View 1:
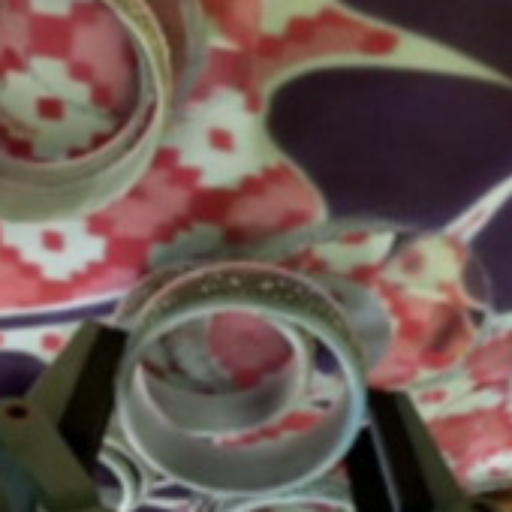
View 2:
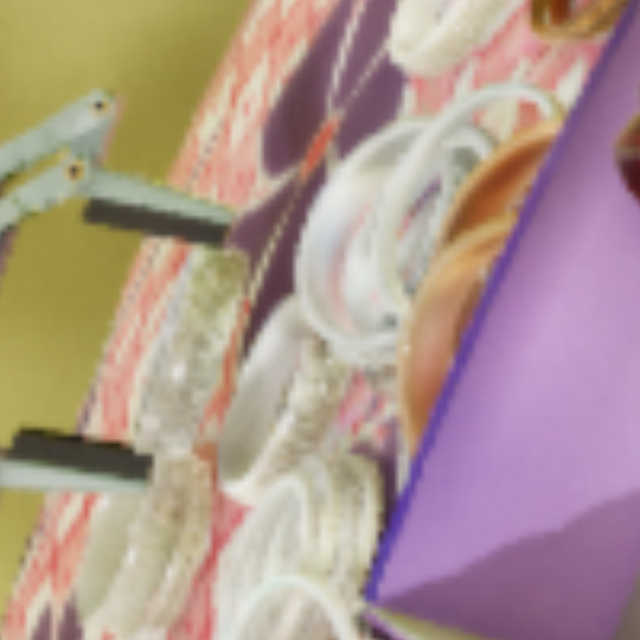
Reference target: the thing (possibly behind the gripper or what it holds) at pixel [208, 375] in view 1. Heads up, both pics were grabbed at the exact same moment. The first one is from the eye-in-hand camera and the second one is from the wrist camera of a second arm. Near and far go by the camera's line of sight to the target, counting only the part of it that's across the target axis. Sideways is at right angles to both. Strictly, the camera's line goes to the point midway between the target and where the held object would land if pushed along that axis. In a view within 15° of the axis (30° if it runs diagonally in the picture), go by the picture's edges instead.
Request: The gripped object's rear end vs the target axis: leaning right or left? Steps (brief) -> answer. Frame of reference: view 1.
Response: Leading end at [241, 367]
10 mm back along its center line: [240, 388]
If it were straight, that would be at [241, 394]
The difference has a component of 1.2 px left
At about 3.79 px/mm, that's 1.2 / 3.79 = 0.3 mm
Its rear end leans asin(0.3 / 10) = 2° that way, so its leading end points right
Answer: Left

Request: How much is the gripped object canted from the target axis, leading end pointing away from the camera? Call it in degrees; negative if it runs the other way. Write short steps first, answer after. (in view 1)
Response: Leading end at [241, 367]
10 mm back along its center line: [240, 388]
If it were straight, that would be at [241, 394]
The difference has a component of 5.2 px toward the camera
At about 2.52 px/mm, that's 5.2 / 2.52 = 2.1 mm
Its rear end leans asin(2.1 / 10) = 12° that way, so its leading end points away from the camera
Answer: 12

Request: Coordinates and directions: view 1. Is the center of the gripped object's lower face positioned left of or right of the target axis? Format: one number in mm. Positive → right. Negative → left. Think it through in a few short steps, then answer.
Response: Leading end at [241, 367], target at [208, 375]
Gap along the axis ≈ 14.2 mm
Pushed straight on, it lands at [242, 331]
Its miss has a component of 32.2 px right
Scale that way ≈ 3.34 px/mm
Offset = 32.2 / 3.34 = 9.6 mm
Answer: 9.6

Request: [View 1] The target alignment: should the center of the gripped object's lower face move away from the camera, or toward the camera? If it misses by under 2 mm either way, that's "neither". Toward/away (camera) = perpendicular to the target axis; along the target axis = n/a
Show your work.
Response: View 1: leading end at [241, 367], target at [208, 375]
View 2: leading end at [214, 355], target at [261, 392]
Let g be the gap along the axis, d the offset away from view 1's camera, and s the offset to the right in view 1
s ≈ 9.6 mm
In view 1 it looks -2.8 mm out along the axis: 0.73 g + 0.68 d - 0.02 s = -2.8
In view 2 it looks 19.9 mm out along the axis: 0.95 g - 0.32 d + 0.04 s = 19.9
Solving: g = 14.1 mm, d = -19.0 mm
Answer: Away

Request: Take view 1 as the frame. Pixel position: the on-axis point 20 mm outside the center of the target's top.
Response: [205, 425]

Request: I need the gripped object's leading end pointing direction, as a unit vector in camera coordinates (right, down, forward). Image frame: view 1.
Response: [0.05, -0.51, 0.86]

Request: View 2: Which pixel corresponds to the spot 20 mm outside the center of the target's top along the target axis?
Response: [207, 378]

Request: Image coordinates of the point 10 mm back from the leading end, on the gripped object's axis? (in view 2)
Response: [186, 351]

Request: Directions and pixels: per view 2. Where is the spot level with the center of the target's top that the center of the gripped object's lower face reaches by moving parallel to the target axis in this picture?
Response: [251, 365]
